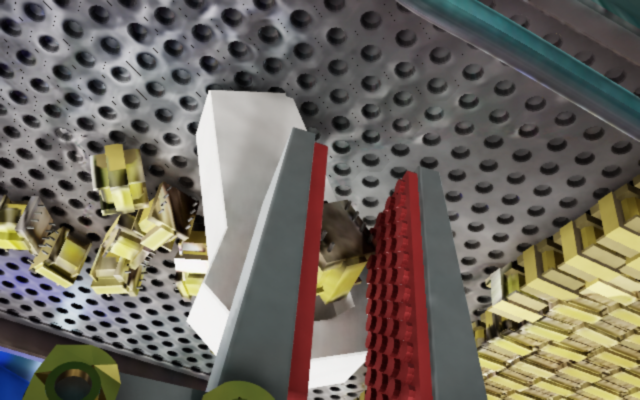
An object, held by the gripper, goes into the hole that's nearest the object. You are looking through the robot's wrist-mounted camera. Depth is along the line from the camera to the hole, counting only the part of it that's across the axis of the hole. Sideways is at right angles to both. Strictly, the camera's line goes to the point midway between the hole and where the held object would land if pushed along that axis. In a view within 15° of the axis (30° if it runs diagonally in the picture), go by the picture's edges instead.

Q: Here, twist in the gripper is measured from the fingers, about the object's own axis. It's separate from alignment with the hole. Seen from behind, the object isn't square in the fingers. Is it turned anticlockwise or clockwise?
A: anticlockwise

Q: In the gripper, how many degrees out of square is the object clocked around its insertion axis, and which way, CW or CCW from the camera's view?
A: 34° CCW

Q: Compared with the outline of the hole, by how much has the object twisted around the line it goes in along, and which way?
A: Anticlockwise, 11°.

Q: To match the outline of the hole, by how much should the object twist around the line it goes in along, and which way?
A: Clockwise, 11°.

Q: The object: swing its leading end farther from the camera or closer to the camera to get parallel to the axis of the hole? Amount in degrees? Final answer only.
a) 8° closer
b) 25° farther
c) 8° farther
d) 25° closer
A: c

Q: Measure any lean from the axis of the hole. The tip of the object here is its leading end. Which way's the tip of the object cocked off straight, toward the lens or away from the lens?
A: Toward

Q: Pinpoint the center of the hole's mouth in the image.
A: (303, 274)

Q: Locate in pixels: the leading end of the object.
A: (316, 270)

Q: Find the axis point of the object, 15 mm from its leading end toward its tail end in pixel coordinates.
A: (339, 226)

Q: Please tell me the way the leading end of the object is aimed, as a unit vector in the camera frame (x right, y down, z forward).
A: [-0.33, 0.69, 0.65]

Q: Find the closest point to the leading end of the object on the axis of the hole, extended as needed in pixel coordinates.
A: (308, 266)

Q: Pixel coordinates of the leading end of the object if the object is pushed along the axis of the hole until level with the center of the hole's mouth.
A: (310, 278)

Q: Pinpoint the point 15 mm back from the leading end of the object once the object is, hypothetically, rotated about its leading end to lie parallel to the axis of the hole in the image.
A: (339, 235)
